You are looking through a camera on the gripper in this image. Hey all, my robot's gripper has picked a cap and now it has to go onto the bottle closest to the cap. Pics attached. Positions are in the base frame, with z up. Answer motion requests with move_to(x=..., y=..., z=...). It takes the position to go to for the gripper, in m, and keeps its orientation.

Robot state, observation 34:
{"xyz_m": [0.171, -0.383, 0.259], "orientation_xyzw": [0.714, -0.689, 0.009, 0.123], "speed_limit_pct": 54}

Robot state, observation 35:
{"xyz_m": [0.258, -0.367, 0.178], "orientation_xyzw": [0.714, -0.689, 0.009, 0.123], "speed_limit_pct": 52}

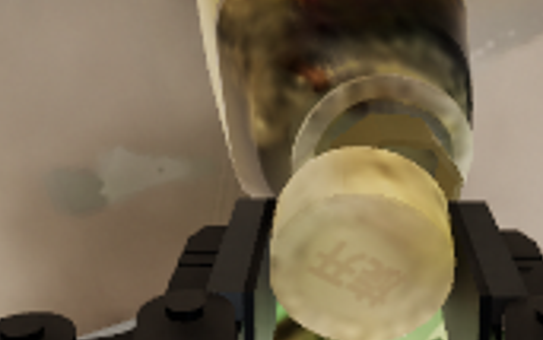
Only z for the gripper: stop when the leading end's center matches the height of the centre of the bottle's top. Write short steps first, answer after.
Now at [0.258, -0.367, 0.178]
Move by [0.000, 0.000, -0.006]
x: 0.258 + 0.000 = 0.258
y: -0.367 + 0.000 = -0.367
z: 0.178 - 0.006 = 0.172
Answer: move_to(x=0.258, y=-0.367, z=0.172)
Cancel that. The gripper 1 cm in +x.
move_to(x=0.268, y=-0.367, z=0.178)
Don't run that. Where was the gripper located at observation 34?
[0.171, -0.383, 0.259]
